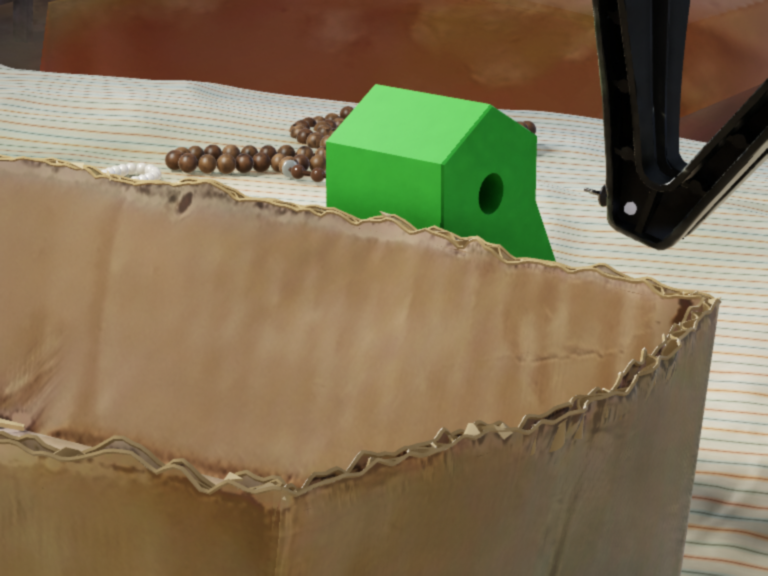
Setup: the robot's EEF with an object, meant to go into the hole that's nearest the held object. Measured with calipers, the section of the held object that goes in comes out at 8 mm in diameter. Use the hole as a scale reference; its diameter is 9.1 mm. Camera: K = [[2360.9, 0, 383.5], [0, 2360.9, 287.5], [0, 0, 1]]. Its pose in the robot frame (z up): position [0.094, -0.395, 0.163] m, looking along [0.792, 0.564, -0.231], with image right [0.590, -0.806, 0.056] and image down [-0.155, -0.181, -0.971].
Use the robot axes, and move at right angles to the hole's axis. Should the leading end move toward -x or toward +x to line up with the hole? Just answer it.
+x
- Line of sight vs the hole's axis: 55°
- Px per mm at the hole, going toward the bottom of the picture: 4.7
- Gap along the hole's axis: 27.0 mm
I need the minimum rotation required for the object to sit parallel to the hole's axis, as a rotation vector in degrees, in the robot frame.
[-4, 0, 0]
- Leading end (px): (584, 189)
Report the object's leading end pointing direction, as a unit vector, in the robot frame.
[0.05, 1.00, 0.07]
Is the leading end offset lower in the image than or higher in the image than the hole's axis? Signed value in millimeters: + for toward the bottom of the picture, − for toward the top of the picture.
-4.8
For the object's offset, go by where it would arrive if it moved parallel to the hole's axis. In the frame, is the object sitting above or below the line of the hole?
Above
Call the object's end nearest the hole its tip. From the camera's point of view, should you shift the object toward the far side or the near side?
The far side
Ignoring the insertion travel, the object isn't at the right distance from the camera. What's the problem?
It's too close to the camera.
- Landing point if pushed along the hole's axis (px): (479, 168)
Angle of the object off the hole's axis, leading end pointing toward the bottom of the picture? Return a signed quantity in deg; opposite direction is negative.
-4
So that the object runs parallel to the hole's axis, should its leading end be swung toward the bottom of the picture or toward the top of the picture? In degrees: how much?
4° down
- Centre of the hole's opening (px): (491, 193)
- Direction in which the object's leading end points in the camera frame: [-0.77, -0.26, 0.58]
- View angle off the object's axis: 58°
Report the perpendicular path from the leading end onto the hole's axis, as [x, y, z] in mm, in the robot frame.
[4.9, -0.2, -6.1]
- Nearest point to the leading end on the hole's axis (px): (595, 215)
